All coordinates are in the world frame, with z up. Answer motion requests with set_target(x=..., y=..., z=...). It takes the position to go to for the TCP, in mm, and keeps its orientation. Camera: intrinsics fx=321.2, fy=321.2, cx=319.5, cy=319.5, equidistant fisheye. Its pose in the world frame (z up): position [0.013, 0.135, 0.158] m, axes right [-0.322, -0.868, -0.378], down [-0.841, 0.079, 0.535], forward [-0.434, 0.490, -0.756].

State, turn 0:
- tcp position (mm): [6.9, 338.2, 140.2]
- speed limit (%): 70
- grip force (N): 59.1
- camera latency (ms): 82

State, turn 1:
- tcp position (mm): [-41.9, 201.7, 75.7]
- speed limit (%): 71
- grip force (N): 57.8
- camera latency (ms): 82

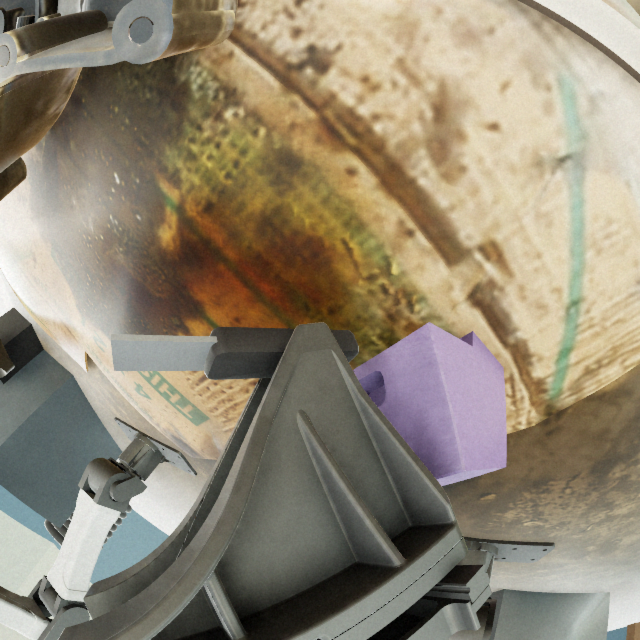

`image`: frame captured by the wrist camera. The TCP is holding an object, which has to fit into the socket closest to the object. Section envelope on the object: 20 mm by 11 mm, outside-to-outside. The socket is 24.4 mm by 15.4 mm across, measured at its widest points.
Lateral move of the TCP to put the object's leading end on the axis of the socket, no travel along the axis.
set_target(x=-51.1, y=203.2, z=87.7)

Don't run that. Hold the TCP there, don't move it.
set_target(x=-41.9, y=201.7, z=75.7)

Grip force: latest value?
57.8 N
